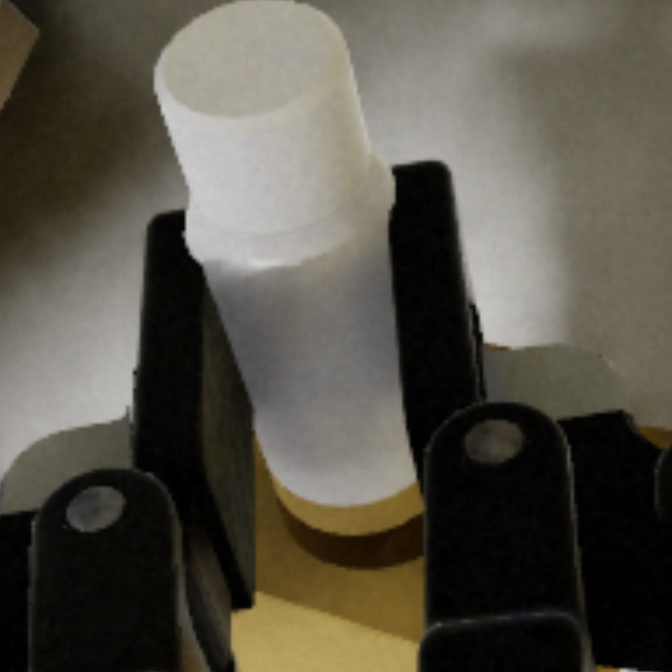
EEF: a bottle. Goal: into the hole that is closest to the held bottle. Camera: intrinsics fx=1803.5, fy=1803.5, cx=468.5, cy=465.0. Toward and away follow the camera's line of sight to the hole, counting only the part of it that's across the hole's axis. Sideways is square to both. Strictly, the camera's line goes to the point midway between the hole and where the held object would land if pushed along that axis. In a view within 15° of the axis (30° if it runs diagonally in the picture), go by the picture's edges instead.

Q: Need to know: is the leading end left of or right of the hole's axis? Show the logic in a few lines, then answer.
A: Leading end at (366, 467), hole at (384, 471)
Gap along the axis ≈ 1.7 mm
Pushed straight in, it lands at (370, 475)
Its miss has a component of 14.8 px left
Scale that way ≈ 8.5 px/mm
Offset = 14.8 / 8.5 = 1.7 mm
Final answer: Left
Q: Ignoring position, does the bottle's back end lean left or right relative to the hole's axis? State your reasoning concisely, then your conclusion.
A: Leading end at (366, 467)
50 mm back along its center line: (277, 161)
If it were straight, that would be at (209, 178)
The difference has a component of 68.3 px right
At about 10.55 px/mm, that's 68.3 / 10.55 = 6.5 mm
Its back end leans asin(6.5 / 50) = 7° that way, so its leading end points left
Final answer: Right
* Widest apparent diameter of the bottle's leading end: 177 px
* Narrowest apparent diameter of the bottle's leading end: 140 px
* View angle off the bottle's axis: 37 degrees
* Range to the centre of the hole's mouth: 21.2 cm
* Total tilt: 8 degrees
